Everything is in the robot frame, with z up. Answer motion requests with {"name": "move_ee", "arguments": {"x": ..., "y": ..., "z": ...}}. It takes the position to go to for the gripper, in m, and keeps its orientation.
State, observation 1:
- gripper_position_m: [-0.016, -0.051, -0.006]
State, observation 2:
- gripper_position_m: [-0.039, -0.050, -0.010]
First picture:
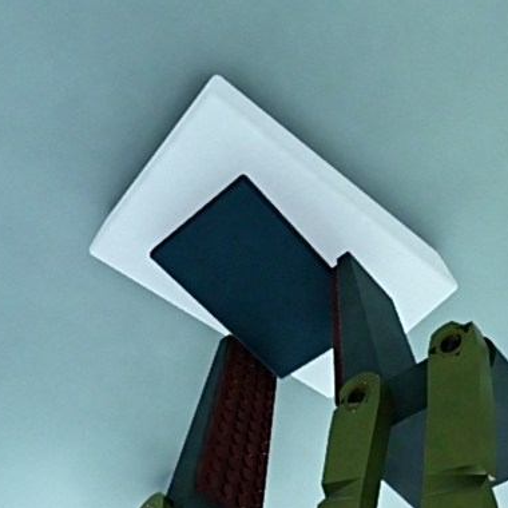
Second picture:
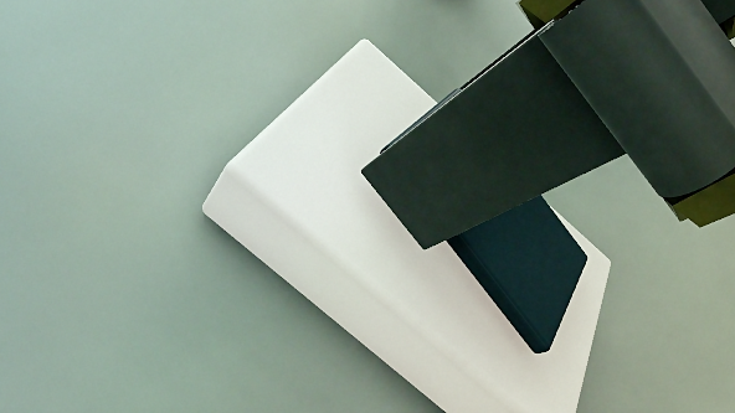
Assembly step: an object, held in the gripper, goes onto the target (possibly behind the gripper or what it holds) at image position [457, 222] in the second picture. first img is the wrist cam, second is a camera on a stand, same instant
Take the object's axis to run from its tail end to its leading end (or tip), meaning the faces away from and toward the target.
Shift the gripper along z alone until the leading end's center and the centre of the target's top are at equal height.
{"name": "move_ee", "arguments": {"x": -0.039, "y": -0.050, "z": -0.017}}
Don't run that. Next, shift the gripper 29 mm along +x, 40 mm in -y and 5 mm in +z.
{"name": "move_ee", "arguments": {"x": -0.010, "y": -0.090, "z": -0.005}}
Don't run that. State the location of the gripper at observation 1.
[-0.016, -0.051, -0.006]
